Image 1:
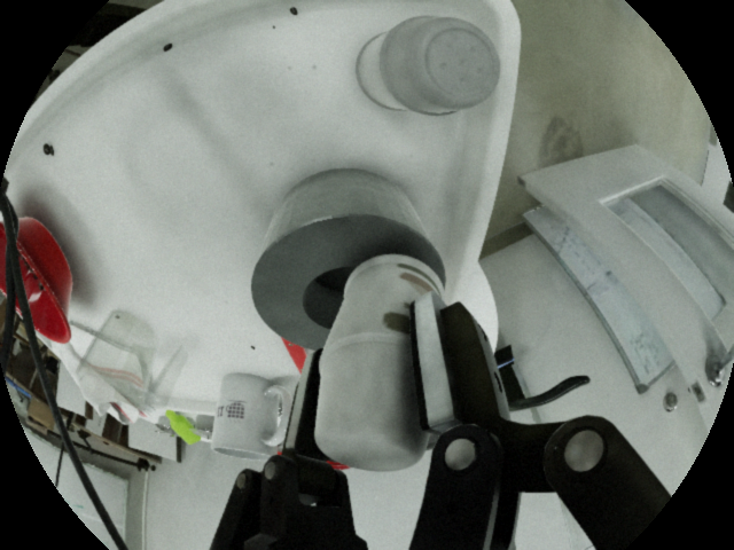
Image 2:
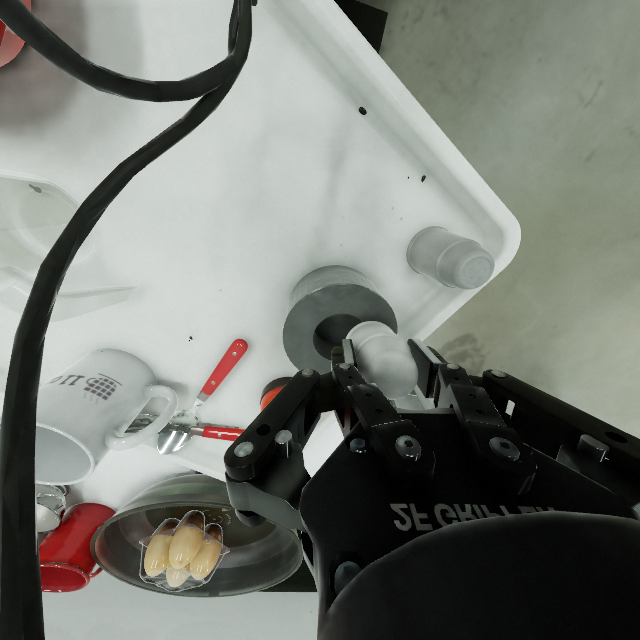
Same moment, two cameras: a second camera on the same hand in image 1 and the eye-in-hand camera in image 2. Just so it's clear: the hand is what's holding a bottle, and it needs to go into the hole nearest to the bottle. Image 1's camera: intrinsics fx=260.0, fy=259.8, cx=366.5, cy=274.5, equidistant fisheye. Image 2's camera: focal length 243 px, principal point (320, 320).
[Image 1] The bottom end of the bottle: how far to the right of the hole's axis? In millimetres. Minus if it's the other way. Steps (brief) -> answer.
Leading end at (394, 299), hole at (350, 303)
Gap along the axis ≈ 12.2 mm
Pushed straight in, it lands at (389, 280)
Its miss has a component of 42.5 px right
Scale that way ≈ 2.1 px/mm
Offset = 42.5 / 2.1 = 20.2 mm
Final answer: +20.2
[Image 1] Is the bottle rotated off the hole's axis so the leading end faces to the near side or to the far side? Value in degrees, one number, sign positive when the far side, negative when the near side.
+15
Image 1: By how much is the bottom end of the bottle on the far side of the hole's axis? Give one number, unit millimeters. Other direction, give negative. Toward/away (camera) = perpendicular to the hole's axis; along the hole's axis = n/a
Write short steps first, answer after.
Image 1: leading end at (394, 299), hole at (350, 303)
Image 2: leading end at (370, 347), hole at (340, 338)
Let g be the gap along the axis, d the offset away from image 1's camera, and s the offset to the right in image 1
s ≈ 20.2 mm
In image 1 it looks 0.2 mm out along the axis: 0.74 g + 0.67 d - 0.07 s = 0.2
In image 2 it looks 22.1 mm across the axis (right is positive): -0.71 d + 0.7 s = 22.1
Solving: g = 12.3 mm, d = -11.2 mm
Final answer: -11.2
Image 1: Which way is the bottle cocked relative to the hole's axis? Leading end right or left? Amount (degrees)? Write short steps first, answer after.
Leading end at (394, 299)
50 mm back along its center line: (378, 396)
If it were straight, that would be at (421, 411)
The difference has a component of 41.0 px left
At about 3.34 px/mm, that's 41.0 / 3.34 = 12.3 mm
Its tail end leans asin(12.3 / 50) = 14° that way, so its leading end points right
Final answer: right, 14°
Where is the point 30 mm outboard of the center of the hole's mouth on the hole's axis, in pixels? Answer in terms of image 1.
(355, 355)
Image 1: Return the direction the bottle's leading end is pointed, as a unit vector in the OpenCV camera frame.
[0.17, -0.47, 0.86]
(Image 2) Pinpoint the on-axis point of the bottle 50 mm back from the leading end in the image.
(385, 366)
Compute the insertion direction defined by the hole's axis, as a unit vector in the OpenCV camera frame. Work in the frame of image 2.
[-0.05, -0.45, 0.89]
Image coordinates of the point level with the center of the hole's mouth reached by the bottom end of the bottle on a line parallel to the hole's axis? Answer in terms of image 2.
(367, 339)
